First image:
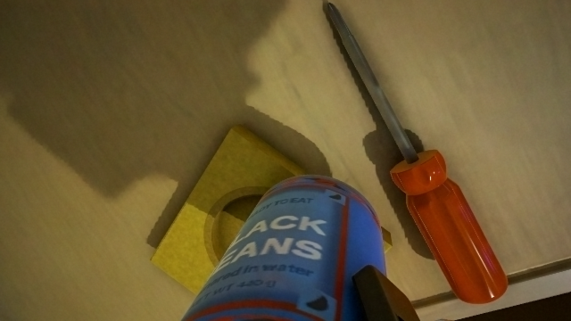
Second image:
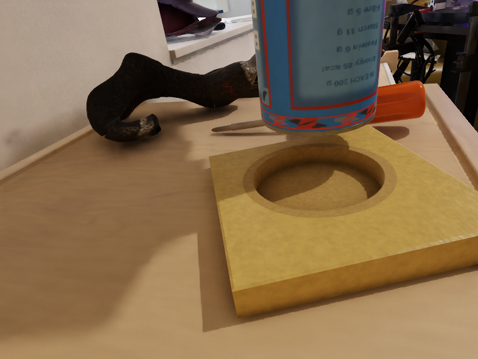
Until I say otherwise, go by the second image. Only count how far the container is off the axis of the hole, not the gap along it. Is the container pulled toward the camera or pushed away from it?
pushed

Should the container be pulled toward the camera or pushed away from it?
pulled

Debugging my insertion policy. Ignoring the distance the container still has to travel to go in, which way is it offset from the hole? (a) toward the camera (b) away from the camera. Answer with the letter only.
b

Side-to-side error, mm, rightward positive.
1.5 mm
